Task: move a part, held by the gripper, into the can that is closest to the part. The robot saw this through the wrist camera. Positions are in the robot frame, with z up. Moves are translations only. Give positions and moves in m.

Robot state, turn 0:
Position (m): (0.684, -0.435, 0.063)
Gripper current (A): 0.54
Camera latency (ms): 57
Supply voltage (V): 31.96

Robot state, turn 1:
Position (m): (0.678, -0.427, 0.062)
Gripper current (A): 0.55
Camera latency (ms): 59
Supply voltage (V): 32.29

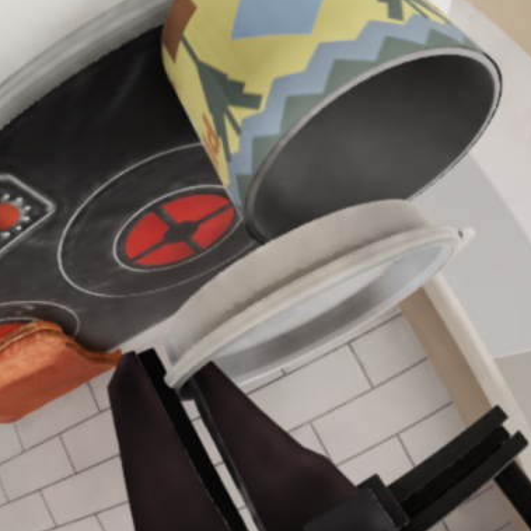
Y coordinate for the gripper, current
-0.427
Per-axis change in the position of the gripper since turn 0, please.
(-0.006, 0.008, -0.001)
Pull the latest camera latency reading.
59 ms
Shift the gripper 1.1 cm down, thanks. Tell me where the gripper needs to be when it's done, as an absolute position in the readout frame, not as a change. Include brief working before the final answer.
Now at (0.678, -0.427, 0.062)
Move by (0.000, 0.000, -0.011)
x: 0.678 + 0.000 = 0.678
y: -0.427 + 0.000 = -0.427
z: 0.062 - 0.011 = 0.051
So: (0.678, -0.427, 0.051)
